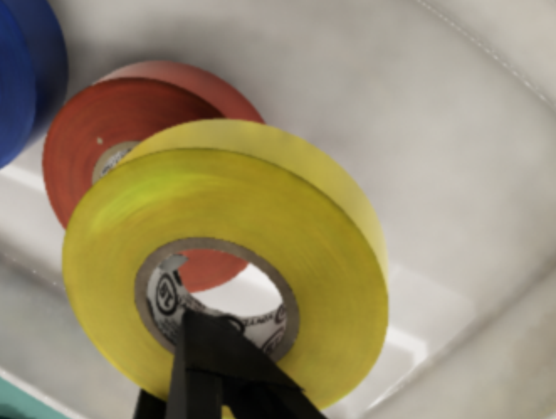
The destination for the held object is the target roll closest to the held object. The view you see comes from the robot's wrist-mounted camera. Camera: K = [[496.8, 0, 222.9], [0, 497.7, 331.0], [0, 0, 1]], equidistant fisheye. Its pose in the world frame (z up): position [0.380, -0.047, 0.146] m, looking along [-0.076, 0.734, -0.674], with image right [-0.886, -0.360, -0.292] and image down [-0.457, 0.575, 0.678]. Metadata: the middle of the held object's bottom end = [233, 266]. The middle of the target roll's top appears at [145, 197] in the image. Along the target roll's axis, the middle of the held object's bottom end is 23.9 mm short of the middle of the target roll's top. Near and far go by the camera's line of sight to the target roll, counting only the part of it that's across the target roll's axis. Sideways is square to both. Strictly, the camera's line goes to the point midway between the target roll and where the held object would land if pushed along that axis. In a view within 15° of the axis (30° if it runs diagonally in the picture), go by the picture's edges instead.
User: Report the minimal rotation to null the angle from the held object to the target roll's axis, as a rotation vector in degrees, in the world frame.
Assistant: [-4, 1, 0]

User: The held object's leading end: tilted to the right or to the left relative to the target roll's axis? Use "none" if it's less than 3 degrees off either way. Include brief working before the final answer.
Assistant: Leading end at [233, 266]
10 mm back along its center line: [223, 290]
If it were straight, that would be at [221, 291]
The difference has a component of 0.2 px to the right
At about 4.28 px/mm, that's 0.2 / 4.28 = 0.0 mm
Its tail end leans asin(0.0 / 10) = 0° that way
Answer: none

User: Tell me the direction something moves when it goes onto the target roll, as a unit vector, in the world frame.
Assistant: [0.00, 0.00, -1.00]

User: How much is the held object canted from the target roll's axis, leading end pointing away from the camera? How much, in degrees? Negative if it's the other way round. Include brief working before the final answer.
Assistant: If it were straight, the held object would be seen about 40° from end-on
It's seen about 37° from end-on
Its tail end leans 40 - 37 = 3° nearer to the camera, so its leading end points further from the camera
Answer: 3

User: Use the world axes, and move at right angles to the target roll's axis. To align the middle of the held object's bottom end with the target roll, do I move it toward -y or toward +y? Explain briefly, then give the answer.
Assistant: Move to the right ≈ -30.3 mm, along [-0.99, 0.14, 0.00]
Move further from the camera ≈ 16.2 mm, along [0.14, 0.99, 0.00]
y: -30.3 × 0.14 + 16.2 × 0.99 = 11.8 mm
Answer: +y

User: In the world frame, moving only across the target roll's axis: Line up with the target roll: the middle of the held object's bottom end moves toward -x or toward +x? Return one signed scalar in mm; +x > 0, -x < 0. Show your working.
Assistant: Move to the right ≈ -30.3 mm, along [-0.99, 0.14, 0.00]
Move further from the camera ≈ 16.2 mm, along [0.14, 0.99, 0.00]
x: -30.3 × -0.99 + 16.2 × 0.14 = 32.3 mm
Answer: 32.3

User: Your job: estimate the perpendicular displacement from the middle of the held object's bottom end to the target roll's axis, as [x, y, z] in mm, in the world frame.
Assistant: [32.2, 11.9, 0.0]

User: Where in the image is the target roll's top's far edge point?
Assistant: [105, 272]

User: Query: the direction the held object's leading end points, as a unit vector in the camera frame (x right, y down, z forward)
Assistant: [0.25, -0.65, 0.72]

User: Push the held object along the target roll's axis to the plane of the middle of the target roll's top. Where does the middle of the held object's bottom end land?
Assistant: [256, 217]

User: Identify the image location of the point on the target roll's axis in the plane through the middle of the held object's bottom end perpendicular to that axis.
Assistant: [109, 241]
